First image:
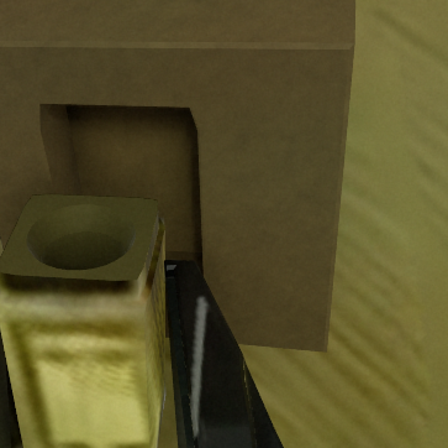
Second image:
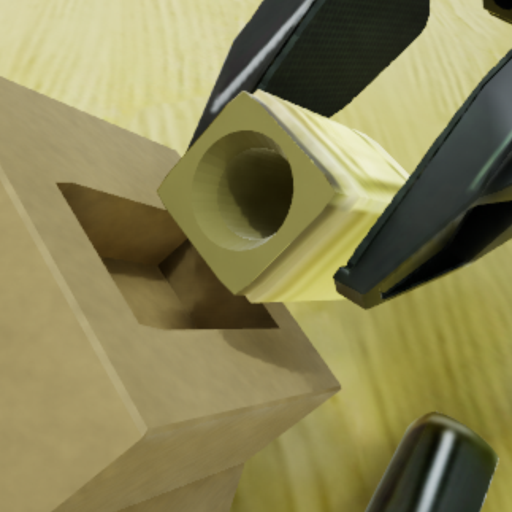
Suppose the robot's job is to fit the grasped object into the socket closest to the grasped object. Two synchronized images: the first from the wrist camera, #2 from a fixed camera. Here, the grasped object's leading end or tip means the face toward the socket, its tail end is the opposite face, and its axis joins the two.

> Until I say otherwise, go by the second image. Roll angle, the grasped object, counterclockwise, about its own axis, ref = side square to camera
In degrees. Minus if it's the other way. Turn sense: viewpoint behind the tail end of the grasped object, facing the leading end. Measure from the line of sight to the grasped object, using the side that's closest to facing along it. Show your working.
Across its leading end, its midline runs from (227, 203) to (306, 303)
Square to the camera, that would run from (215, 205) to (315, 298)
So it's rolled about 23° clockwise
So: -23

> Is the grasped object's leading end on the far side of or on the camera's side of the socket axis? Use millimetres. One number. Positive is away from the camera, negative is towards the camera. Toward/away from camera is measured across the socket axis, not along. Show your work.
The second image: leading end at (265, 251), socket at (180, 262)
The first image: leading end at (103, 293), socket at (128, 212)
Let g be the gap along the axis, d the offset away from the second image's camera, and s the offset downward in the second image
s ≈ 7.1 mm
In the second image it looks 11.1 mm out along the axis: 0.94 g + 0.35 d - 0.01 s = 11.1
In the first image it looks -0.2 mm across the axis (right is positive): 0.63 d - 0.77 s = -0.2
Solving: g = 8.8 mm, d = 8.4 mm
So: 8.4

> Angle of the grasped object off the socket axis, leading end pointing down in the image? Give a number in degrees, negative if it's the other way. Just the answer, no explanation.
6

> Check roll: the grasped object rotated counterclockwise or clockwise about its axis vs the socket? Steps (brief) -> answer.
Across its leading end, its midline runs from (227, 203) to (306, 303)
Matched to the socket, that would run from (225, 203) to (307, 302)
So it's rolled about 2° clockwise
So: Clockwise

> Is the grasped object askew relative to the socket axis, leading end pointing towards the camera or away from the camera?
Away
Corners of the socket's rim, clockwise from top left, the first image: (34, 103), (196, 107), (207, 305), (76, 294)
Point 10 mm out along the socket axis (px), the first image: (115, 255)
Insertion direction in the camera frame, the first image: [0.22, -0.68, 0.70]
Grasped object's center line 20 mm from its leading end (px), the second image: (352, 157)
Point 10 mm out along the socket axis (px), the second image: (228, 219)
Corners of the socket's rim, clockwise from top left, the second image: (52, 177), (205, 219), (280, 329), (142, 329)
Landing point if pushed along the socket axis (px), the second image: (225, 285)
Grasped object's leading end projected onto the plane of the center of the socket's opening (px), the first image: (114, 256)

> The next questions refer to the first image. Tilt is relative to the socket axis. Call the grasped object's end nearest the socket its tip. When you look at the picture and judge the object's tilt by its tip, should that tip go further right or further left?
The tip should go further right.
